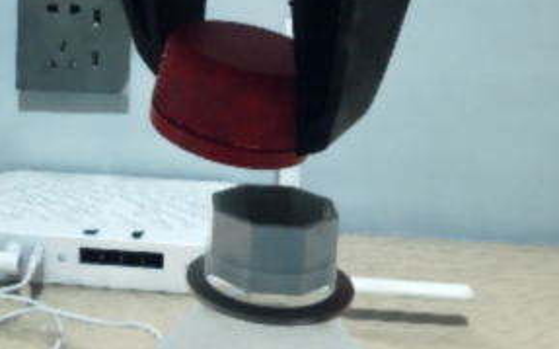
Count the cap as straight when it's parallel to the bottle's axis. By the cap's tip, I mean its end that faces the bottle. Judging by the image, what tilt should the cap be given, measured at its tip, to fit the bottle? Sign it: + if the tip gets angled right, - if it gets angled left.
10°
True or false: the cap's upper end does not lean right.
false
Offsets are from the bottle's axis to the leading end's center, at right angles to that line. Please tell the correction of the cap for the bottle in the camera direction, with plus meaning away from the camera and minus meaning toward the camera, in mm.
+7.4 mm
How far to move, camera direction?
7.4 mm away from the camera.
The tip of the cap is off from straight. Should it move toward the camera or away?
toward
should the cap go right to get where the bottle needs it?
yes
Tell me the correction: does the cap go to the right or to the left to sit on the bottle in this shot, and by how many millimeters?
To the right, 9.3 millimeters
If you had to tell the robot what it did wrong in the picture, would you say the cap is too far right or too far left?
I'd say it's too far left.
